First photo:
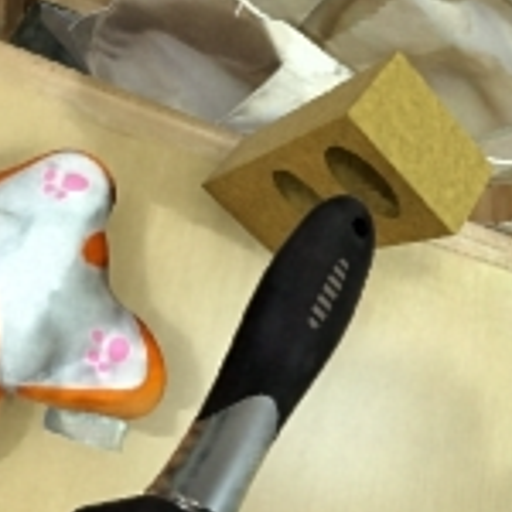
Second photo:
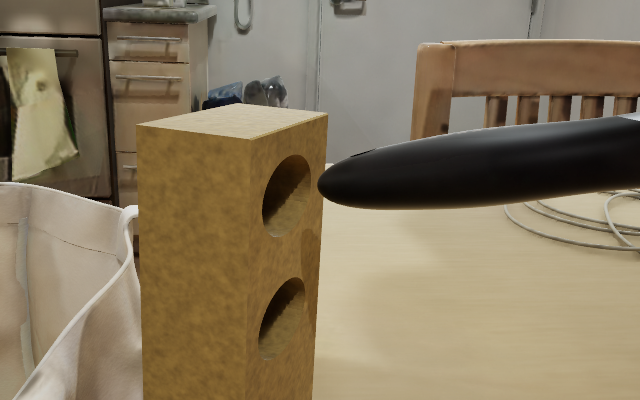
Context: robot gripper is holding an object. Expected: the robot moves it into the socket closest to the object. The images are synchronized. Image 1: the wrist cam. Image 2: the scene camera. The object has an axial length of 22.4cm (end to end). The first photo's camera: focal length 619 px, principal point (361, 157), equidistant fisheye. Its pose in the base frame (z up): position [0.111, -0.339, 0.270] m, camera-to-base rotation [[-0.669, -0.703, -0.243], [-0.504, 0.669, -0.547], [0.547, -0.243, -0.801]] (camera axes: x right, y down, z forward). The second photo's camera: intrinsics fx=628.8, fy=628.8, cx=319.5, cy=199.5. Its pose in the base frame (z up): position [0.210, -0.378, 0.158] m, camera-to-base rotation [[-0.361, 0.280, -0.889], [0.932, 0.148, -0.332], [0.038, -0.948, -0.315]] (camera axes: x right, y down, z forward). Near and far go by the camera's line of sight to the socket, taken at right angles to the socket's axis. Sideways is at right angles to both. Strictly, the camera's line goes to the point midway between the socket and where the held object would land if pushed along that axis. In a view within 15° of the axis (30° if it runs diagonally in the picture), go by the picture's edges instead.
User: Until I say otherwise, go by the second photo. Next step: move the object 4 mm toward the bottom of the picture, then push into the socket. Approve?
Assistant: No. Swing the object's tail end 14° toward the bottom of the picture and 4° to the far side, pivoting on its leading end. Then make that move, and guide it straight in.
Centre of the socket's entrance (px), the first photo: (362, 183)
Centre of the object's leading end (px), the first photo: (359, 203)
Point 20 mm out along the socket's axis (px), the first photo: (330, 227)
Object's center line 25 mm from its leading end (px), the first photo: (330, 258)
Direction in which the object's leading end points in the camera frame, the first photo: [0.34, -0.60, 0.72]
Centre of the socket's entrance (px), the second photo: (288, 195)
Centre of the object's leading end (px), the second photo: (319, 185)
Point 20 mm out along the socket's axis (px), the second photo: (355, 205)
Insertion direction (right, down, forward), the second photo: [-0.93, -0.15, 0.33]
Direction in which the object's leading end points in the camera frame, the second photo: [-0.92, 0.09, 0.38]
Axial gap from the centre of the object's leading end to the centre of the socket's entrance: 8 mm
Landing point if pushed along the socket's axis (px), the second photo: (291, 180)
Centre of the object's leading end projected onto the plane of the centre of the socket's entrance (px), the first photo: (372, 185)
